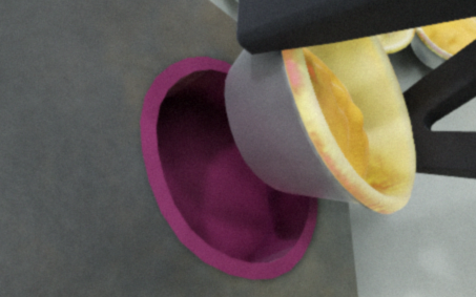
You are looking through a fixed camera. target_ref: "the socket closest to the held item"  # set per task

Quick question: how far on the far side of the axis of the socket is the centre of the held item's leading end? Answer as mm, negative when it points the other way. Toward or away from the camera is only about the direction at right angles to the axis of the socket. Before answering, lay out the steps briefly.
Leading end at (268, 125), socket at (245, 161)
Gap along the axis ≈ 6.8 mm
Pushed straight in, it lands at (247, 137)
Its miss has a component of 13.3 px to the far side
Scale that way ≈ 2.82 px/mm
Offset = 13.3 / 2.82 = 4.7 mm
=> 4.7

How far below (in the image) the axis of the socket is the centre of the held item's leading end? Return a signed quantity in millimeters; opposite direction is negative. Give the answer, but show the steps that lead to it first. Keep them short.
Leading end at (268, 125), socket at (245, 161)
Gap along the axis ≈ 6.8 mm
Pushed straight in, it lands at (247, 137)
Its miss has a component of 20.2 px toward the top of the picture
Scale that way ≈ 4.42 px/mm
Offset = 20.2 / 4.42 = 4.6 mm
=> -4.6

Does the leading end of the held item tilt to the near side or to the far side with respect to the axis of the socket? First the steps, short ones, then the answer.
Leading end at (268, 125)
20 mm back along its center line: (346, 93)
If it were straight, that would be at (340, 86)
The difference has a component of 2.9 px to the far side
At about 1.96 px/mm, that's 2.9 / 1.96 = 1.5 mm
Its tail end leans asin(1.5 / 20) = 4° that way, so its leading end points to the near side
=> near side

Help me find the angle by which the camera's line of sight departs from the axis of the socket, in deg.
50 degrees

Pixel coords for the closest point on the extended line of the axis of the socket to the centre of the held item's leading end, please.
(267, 150)

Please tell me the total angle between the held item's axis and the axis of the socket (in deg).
7 degrees
